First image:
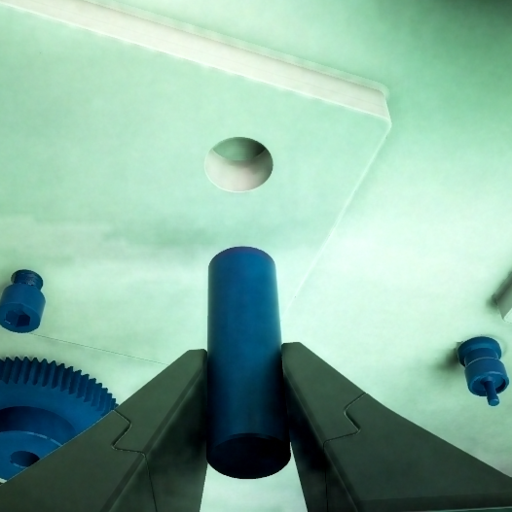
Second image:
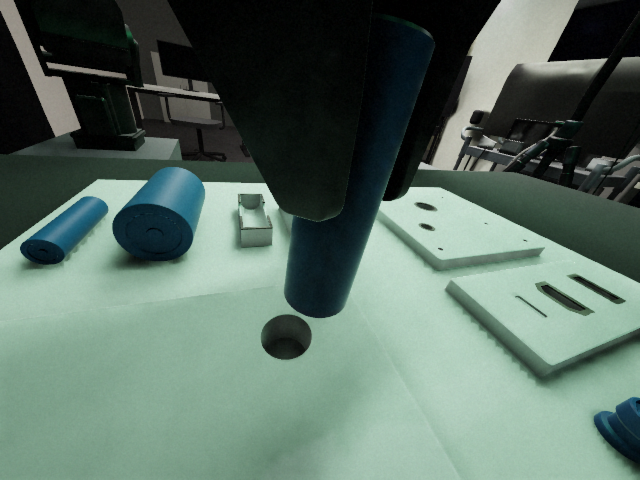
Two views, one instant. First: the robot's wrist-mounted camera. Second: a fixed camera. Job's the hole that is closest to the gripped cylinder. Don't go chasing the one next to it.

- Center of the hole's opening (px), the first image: (238, 165)
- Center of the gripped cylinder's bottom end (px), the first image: (242, 269)
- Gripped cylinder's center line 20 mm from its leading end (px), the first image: (244, 336)
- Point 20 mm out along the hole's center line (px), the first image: (238, 217)
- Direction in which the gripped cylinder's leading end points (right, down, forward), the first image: [0.01, -0.68, 0.73]
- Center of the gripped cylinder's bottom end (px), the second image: (315, 292)
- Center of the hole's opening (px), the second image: (286, 334)
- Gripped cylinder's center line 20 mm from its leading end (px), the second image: (331, 222)
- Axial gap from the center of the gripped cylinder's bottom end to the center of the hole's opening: 27 mm
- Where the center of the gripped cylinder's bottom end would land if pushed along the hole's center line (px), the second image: (304, 356)
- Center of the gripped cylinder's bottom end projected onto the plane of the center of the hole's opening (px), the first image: (241, 195)
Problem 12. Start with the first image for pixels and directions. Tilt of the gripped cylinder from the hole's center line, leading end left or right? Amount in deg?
Left, 1°
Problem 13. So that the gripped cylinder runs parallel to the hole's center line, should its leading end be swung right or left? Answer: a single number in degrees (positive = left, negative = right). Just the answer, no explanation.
-1
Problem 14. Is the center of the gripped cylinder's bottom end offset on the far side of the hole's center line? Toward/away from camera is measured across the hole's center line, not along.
Yes
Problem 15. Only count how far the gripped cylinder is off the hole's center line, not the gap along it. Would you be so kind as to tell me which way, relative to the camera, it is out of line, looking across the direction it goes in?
Away from the camera
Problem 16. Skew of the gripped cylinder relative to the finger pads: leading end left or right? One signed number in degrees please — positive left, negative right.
0
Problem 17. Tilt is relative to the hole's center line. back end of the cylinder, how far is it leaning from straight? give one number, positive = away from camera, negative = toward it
+2°
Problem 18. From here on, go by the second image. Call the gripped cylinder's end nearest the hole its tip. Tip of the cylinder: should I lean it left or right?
Right.
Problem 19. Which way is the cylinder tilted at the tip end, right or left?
Left
